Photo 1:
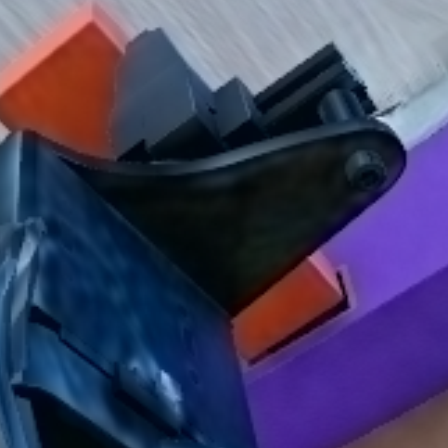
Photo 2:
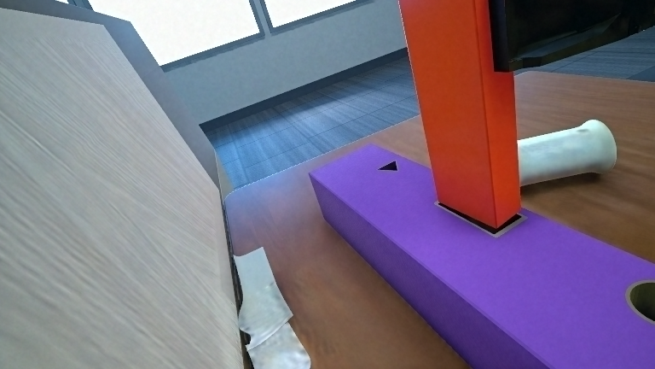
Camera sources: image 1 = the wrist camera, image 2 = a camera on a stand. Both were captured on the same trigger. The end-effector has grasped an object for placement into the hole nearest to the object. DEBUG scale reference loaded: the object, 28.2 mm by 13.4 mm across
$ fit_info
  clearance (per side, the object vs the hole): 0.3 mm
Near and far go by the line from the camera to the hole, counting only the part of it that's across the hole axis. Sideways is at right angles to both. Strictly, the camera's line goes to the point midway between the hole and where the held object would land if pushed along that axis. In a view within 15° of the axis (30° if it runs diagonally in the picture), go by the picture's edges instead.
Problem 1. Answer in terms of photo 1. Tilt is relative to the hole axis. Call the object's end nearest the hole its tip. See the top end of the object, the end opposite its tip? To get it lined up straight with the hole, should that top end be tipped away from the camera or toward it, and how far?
Toward the camera, 3 degrees.

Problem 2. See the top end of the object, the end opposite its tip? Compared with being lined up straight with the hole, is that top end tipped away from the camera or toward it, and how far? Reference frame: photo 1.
Away from the camera, 3 degrees.

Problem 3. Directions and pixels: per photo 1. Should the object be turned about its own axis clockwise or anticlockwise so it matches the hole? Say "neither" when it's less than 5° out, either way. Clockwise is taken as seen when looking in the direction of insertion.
neither

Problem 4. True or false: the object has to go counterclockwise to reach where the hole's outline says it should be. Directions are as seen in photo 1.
False.

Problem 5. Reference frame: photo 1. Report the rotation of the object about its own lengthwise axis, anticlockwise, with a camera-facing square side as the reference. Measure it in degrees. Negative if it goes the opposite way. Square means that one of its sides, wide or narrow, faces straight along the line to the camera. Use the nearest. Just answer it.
-18

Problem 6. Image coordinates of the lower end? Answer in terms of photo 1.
[290, 314]

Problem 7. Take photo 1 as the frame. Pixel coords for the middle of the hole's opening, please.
[294, 318]

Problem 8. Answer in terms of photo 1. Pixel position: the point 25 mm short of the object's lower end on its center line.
[227, 248]

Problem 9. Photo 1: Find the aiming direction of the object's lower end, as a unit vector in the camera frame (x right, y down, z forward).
[0.61, 0.64, 0.47]

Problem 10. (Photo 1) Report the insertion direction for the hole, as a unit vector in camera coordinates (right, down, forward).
[0.60, 0.62, 0.51]

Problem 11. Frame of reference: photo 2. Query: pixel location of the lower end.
[476, 206]

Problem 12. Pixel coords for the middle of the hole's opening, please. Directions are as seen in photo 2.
[476, 209]

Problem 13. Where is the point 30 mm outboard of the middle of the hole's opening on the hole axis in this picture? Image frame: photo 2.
[470, 140]

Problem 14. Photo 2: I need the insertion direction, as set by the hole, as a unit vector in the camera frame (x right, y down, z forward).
[0.28, 0.84, 0.46]

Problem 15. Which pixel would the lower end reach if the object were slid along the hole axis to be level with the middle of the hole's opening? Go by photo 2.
[477, 209]

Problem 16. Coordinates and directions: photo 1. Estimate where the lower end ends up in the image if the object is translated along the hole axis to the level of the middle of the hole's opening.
[294, 318]
